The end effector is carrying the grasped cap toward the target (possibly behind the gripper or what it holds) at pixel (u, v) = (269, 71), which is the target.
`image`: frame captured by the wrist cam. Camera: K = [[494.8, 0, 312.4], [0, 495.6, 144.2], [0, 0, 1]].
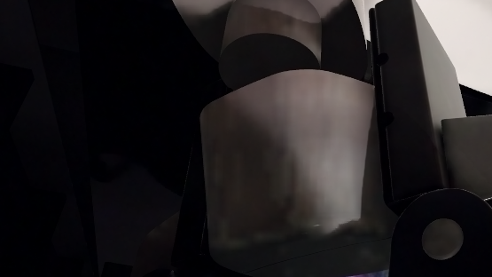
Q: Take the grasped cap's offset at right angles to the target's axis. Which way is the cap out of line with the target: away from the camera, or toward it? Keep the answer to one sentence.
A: It is out of line away from the camera.
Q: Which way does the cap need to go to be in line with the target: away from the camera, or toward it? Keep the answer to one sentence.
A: It needs to go toward the camera.
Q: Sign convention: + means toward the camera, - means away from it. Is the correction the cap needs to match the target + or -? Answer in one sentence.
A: The correction is +.
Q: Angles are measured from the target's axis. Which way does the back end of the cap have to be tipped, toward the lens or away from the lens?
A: Toward the lens
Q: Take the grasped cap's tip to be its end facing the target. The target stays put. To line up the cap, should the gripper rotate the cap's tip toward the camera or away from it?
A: Rotate the tip 12° away from the camera.
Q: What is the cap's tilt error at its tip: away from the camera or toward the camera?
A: The tip is off by 12° toward the camera.
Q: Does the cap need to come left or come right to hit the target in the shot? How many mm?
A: Left, 9.8 mm
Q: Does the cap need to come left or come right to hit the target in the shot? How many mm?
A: Left, 9.8 mm
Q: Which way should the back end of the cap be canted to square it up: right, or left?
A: It should be canted left.
